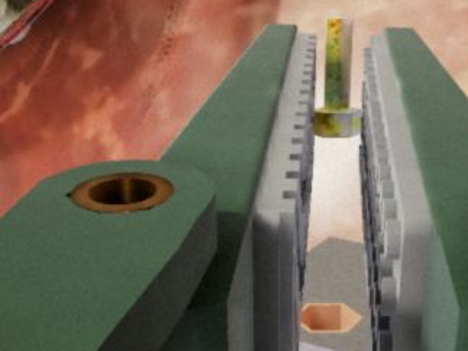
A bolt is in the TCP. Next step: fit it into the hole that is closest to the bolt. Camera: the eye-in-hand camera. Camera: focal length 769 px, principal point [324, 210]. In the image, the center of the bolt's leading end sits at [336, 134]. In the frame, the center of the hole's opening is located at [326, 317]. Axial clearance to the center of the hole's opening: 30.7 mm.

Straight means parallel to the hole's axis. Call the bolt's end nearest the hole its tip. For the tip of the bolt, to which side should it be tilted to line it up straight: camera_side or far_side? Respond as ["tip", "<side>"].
["tip", "far_side"]
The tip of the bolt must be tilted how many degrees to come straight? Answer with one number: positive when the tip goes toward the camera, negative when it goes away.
-5°
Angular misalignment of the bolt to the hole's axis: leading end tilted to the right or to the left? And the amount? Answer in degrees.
0°
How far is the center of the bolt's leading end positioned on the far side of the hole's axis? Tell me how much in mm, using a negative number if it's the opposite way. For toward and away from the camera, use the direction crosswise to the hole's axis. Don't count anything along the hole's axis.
3.1
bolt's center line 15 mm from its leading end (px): [334, 36]
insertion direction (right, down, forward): [0.01, 0.94, 0.35]
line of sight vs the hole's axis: 61°
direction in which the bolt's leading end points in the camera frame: [0.02, 0.96, 0.27]
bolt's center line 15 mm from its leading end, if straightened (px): [335, 36]
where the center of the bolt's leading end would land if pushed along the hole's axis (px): [337, 308]
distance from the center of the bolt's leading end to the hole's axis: 3.6 mm
